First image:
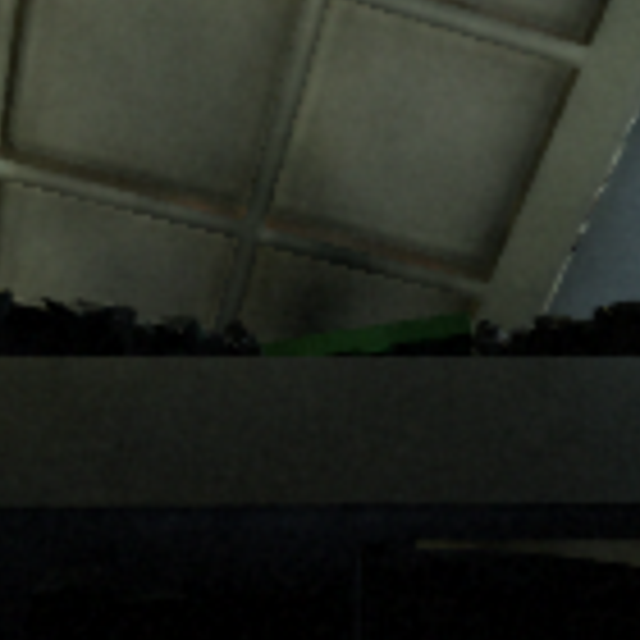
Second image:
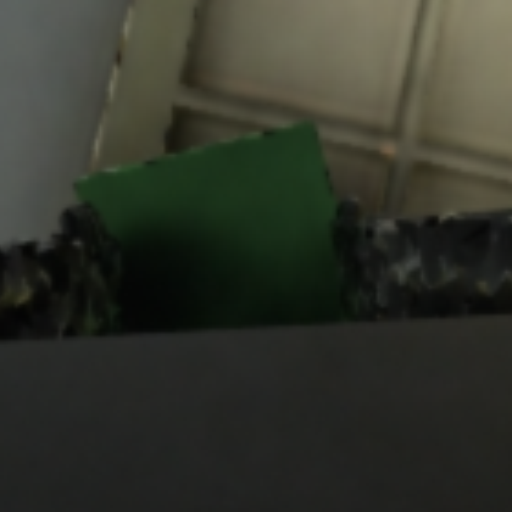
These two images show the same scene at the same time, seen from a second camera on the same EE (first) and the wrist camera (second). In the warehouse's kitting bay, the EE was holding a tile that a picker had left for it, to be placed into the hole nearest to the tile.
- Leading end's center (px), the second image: [224, 268]
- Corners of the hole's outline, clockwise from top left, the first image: [257, 241], [482, 300], [411, 470], [206, 424]
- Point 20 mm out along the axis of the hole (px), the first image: [336, 473]
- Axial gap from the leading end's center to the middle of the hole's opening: 13 mm
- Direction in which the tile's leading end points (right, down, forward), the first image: [-0.03, -0.50, 0.87]

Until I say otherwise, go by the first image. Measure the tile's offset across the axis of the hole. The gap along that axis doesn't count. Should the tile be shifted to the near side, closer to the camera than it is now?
No

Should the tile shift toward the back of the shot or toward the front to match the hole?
Toward the back

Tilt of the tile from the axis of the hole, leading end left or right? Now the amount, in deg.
0°
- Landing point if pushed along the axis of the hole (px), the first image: [368, 357]
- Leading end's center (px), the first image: [370, 424]

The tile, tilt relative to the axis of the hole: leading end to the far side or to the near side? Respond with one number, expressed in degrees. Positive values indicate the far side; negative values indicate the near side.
1
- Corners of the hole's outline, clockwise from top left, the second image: [171, 100], [393, 153], [346, 389], [117, 328]
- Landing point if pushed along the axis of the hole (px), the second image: [227, 251]
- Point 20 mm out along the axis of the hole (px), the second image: [258, 266]
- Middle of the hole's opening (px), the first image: [340, 364]
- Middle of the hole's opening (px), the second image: [256, 240]

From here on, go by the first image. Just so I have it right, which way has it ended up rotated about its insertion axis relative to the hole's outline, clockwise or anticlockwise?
Anticlockwise
